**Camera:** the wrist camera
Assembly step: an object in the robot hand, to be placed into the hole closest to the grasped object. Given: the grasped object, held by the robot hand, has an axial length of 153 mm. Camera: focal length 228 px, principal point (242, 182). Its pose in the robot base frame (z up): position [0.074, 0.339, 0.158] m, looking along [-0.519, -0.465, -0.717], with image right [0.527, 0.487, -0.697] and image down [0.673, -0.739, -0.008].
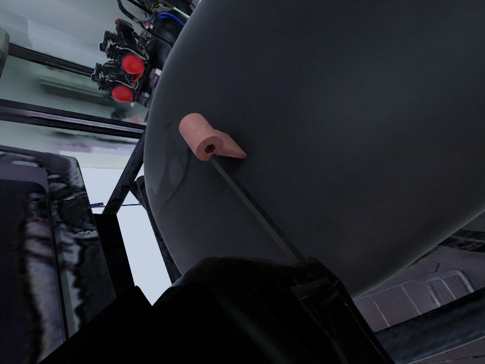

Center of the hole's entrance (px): (210, 148)
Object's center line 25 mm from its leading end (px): (238, 188)
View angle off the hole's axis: 47°
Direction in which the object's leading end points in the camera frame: [-0.56, -0.65, 0.51]
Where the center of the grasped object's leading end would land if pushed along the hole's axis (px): (209, 152)
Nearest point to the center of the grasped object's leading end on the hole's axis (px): (213, 153)
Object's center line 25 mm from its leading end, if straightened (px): (236, 189)

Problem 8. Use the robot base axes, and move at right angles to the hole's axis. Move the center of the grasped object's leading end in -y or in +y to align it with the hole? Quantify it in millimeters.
2.6 mm +y

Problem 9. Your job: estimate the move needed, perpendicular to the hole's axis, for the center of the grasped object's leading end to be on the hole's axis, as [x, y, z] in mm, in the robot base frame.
[0.0, 2.6, 1.1]

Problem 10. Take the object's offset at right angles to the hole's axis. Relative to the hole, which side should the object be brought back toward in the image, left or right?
Right

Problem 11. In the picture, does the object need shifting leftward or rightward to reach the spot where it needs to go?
It needs shifting rightward.

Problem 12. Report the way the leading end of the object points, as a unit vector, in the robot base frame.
[-1.00, -0.03, 0.03]

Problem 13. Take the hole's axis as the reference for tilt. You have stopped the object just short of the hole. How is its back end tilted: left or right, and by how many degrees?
Right, 2°

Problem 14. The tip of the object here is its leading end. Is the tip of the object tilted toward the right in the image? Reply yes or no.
no
